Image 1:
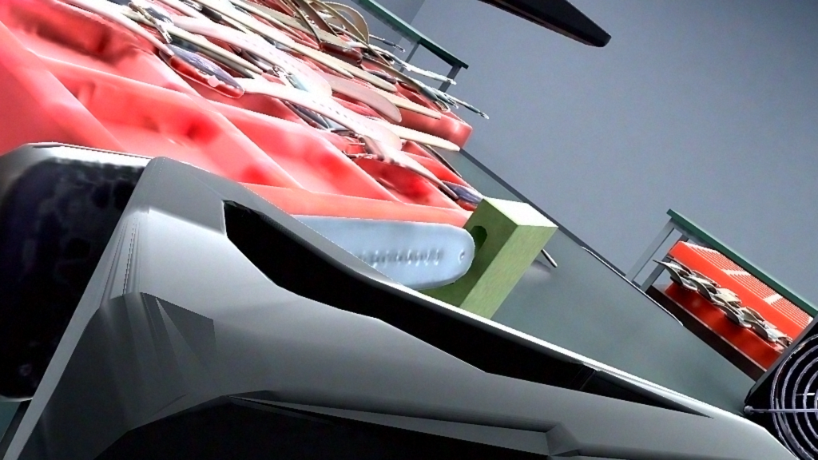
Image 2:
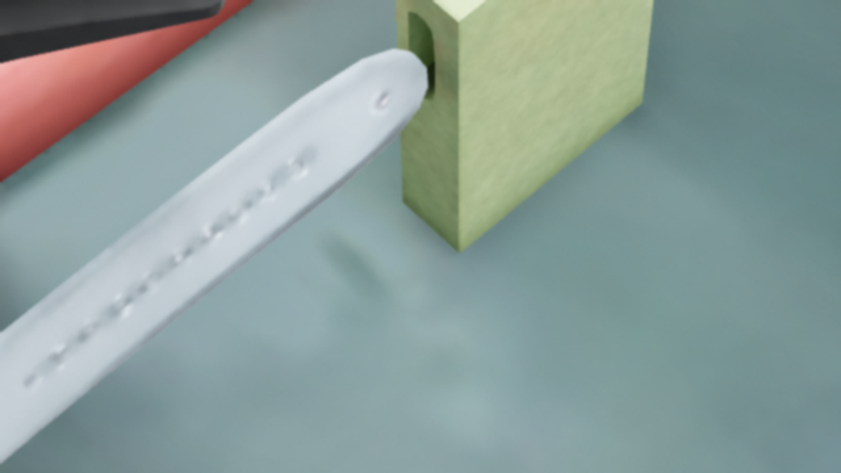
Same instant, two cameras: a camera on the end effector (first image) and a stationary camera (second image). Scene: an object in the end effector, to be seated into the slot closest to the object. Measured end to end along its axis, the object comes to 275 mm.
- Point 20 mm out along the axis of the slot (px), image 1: (441, 257)
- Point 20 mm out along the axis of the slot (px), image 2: (339, 122)
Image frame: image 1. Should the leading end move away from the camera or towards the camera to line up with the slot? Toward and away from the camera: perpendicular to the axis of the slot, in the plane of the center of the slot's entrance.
Away
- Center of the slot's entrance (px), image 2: (421, 57)
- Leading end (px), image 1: (470, 255)
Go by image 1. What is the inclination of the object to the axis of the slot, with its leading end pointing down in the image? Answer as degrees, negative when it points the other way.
1
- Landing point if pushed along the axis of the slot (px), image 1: (472, 255)
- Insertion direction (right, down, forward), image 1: [0.45, 0.01, 0.89]
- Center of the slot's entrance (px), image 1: (464, 255)
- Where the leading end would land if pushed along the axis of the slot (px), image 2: (431, 59)
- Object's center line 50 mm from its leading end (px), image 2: (208, 231)
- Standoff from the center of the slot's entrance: 2.2 mm
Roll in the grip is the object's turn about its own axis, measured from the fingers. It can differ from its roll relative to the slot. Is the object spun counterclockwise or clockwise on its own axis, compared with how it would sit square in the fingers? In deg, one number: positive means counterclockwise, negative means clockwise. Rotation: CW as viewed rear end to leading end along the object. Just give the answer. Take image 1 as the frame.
23
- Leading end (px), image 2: (422, 66)
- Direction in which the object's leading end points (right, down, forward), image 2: [0.73, -0.59, 0.35]
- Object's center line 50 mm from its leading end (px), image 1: (406, 257)
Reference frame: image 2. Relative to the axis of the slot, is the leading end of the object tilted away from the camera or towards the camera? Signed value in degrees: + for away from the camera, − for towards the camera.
1
